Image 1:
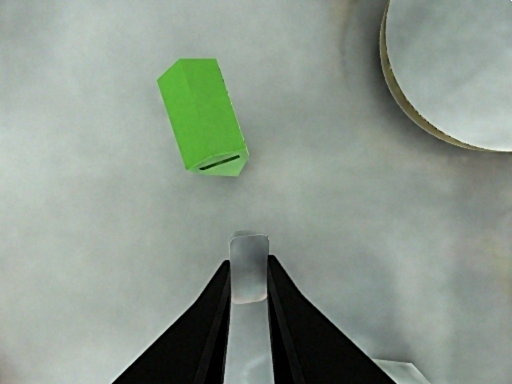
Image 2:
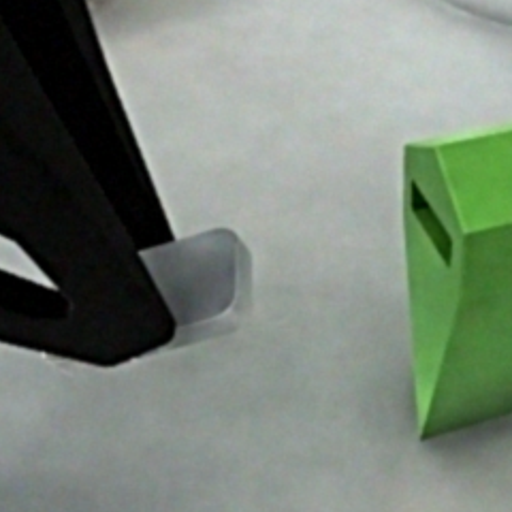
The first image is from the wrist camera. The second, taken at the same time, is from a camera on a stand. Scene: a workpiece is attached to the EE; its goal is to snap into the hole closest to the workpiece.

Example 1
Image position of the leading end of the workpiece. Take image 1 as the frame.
(248,232)
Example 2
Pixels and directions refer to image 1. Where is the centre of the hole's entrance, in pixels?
(220,162)
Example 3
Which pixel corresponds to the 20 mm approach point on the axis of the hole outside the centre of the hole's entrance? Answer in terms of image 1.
(234,205)
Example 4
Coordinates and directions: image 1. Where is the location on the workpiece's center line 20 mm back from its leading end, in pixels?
(248,270)
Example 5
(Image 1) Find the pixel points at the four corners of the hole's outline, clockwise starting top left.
(198,168), (238,154), (240,157), (202,170)
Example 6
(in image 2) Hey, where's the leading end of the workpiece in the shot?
(245,274)
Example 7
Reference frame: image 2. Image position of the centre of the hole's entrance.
(430,223)
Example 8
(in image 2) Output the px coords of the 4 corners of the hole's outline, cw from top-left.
(411,177), (452,239), (450,270), (410,208)
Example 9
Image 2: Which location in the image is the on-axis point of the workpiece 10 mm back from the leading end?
(190,290)
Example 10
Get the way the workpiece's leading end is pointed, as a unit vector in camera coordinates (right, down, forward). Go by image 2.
[0.95, -0.23, -0.22]
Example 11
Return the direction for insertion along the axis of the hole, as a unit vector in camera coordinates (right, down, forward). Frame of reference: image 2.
[0.93, -0.26, 0.27]
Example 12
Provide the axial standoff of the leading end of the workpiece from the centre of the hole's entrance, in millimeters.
33
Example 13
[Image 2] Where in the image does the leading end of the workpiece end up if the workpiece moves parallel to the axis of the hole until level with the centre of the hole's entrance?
(435,230)
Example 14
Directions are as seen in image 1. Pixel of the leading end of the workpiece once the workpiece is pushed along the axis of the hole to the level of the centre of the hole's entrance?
(224,161)
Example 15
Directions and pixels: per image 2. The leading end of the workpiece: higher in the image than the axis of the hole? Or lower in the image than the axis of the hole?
lower
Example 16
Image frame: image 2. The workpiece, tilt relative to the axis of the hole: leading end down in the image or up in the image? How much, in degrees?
3.1° up
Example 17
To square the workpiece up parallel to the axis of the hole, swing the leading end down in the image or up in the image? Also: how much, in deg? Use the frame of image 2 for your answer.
3.1° down
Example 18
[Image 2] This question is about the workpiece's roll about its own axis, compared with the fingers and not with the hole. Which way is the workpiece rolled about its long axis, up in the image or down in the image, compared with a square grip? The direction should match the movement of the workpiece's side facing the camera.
down
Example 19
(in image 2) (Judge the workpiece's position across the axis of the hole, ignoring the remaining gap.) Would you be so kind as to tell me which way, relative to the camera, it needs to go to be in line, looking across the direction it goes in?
Away from the camera
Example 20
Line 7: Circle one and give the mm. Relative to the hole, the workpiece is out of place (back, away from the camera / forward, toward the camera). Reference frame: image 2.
Forward, toward the camera, 2 mm
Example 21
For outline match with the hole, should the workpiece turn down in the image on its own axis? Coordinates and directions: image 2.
no
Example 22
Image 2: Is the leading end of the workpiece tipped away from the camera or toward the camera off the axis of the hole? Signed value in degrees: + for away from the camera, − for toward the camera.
-28.2
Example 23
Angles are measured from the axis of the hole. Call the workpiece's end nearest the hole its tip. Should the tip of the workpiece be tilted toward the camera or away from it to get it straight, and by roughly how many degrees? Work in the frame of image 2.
Away from the camera, 28.2°
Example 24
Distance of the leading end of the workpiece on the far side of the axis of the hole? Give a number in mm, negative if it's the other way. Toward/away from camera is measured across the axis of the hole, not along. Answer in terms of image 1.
0
